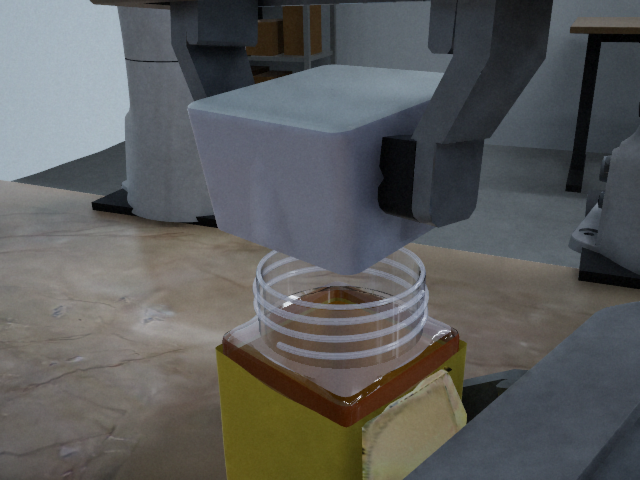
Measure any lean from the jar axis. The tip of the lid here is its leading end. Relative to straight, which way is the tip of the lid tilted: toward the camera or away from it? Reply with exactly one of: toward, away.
away

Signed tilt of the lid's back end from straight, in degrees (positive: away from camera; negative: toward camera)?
-3°

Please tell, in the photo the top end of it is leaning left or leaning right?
left

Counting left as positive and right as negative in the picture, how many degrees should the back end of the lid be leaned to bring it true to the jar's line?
-4°

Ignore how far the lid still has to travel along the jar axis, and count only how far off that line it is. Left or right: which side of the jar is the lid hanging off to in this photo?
right
